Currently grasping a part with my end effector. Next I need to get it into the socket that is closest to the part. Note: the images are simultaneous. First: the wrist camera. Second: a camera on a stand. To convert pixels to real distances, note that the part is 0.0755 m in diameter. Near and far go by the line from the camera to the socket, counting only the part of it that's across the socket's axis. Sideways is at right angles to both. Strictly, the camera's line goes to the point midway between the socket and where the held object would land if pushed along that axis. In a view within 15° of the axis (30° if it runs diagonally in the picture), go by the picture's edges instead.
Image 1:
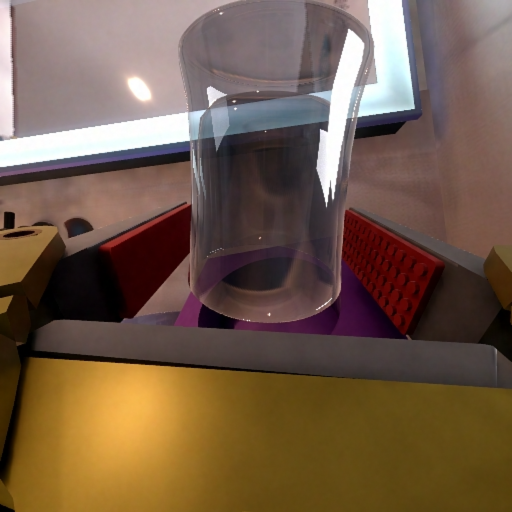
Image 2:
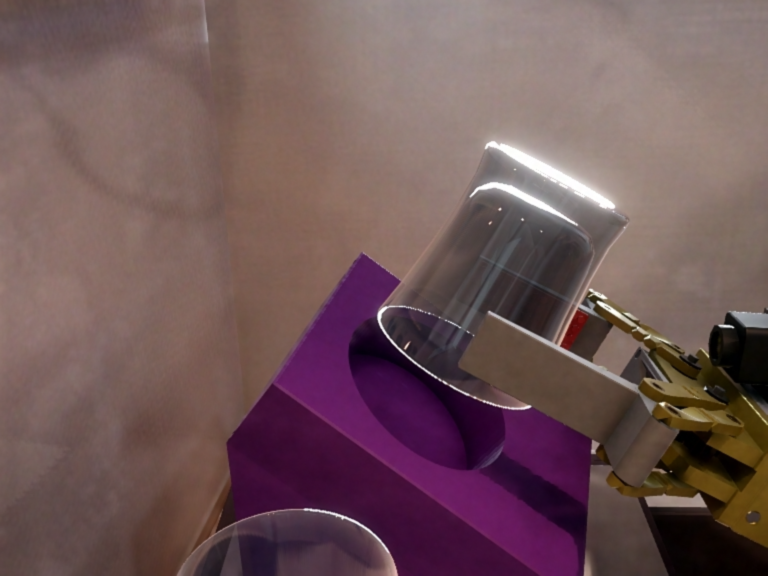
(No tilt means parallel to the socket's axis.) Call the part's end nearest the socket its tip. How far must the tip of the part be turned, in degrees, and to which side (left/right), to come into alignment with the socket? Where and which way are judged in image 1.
17 degrees, right
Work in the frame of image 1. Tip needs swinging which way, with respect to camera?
Away from the camera.
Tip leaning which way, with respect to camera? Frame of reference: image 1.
Toward the camera.
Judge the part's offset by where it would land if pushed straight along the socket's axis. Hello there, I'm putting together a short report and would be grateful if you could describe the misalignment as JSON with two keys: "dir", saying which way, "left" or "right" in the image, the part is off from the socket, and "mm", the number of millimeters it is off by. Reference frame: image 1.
{"dir": "right", "mm": 3.9}
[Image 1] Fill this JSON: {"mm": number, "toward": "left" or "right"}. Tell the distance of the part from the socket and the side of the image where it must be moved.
{"mm": 3.9, "toward": "left"}
